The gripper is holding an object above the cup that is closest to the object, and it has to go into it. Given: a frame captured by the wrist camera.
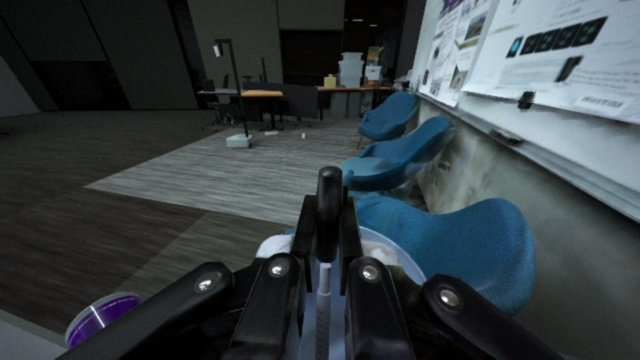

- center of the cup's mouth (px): [342, 282]
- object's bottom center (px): [326, 253]
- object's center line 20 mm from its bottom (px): [327, 225]
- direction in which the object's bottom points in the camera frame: [-0.02, 0.87, 0.49]
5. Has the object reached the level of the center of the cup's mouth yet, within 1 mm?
no
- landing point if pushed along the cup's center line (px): [326, 267]
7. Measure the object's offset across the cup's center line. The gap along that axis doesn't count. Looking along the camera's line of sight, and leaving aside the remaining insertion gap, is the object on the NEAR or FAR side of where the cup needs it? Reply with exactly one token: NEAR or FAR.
FAR
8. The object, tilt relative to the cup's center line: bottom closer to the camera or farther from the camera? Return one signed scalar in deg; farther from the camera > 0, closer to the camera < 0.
-1
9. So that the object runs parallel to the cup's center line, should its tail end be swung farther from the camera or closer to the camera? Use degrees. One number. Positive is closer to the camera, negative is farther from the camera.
+1
